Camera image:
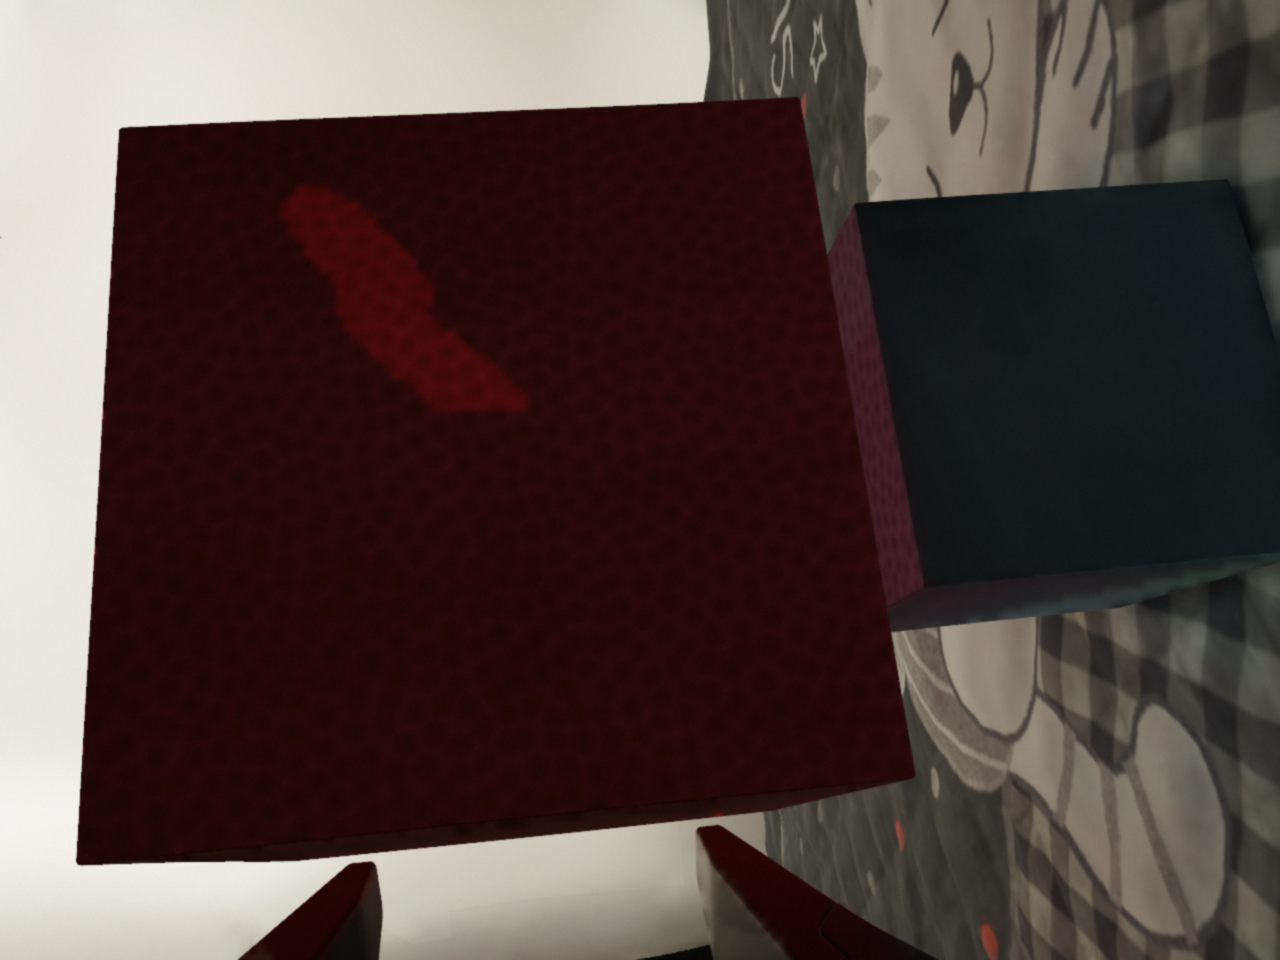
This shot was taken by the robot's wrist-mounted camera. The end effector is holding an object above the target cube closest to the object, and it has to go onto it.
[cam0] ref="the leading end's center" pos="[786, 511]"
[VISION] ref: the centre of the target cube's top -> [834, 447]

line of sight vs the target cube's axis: 74°
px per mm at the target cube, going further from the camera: 1.7
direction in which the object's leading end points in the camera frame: [0.99, -0.07, 0.08]
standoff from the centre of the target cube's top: 6 mm
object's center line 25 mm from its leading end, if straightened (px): [648, 524]
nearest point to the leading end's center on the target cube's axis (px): [797, 450]
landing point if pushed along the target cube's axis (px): [821, 507]
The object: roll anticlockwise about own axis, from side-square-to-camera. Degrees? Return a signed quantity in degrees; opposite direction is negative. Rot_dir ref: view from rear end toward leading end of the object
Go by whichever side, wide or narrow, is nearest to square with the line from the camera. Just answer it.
16
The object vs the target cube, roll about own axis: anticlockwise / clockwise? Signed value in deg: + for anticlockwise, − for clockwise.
4
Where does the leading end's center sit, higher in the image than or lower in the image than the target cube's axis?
lower
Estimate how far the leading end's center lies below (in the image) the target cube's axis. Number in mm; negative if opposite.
10
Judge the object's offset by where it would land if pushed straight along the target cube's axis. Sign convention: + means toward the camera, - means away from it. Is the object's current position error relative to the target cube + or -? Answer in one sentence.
The error is -.
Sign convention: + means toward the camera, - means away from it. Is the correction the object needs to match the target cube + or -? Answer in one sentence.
The correction is +.
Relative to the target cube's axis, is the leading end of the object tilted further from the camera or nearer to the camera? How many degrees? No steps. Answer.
1° nearer
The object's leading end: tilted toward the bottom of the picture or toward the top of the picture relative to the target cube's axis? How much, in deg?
1° down
